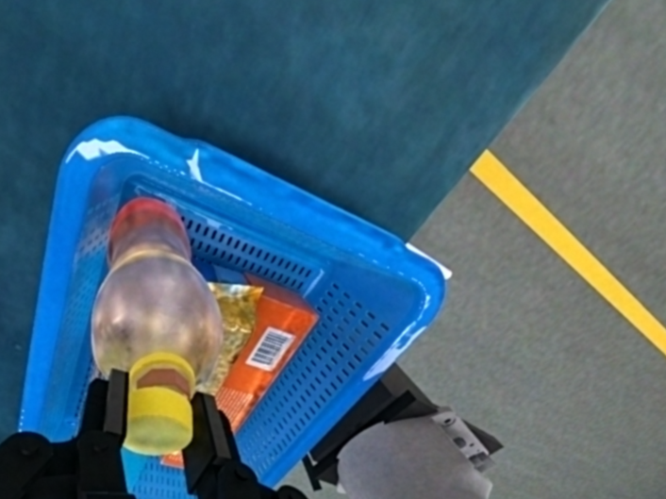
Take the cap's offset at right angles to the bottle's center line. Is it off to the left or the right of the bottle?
left
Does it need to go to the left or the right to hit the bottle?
right
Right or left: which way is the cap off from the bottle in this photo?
It's off to the left.
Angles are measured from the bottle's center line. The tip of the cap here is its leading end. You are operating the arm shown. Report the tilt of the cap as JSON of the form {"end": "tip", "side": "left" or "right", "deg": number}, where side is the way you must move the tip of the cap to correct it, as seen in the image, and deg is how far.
{"end": "tip", "side": "left", "deg": 5}
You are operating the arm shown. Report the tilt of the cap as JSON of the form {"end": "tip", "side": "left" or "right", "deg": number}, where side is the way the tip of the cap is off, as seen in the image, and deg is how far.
{"end": "tip", "side": "right", "deg": 5}
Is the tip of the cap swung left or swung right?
It's swung right.
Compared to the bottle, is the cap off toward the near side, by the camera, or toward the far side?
Toward the near side, 3.7 mm.
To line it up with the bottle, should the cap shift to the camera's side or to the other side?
the other side
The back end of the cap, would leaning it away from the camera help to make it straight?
No
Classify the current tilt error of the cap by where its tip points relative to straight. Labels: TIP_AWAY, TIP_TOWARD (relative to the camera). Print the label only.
TIP_TOWARD
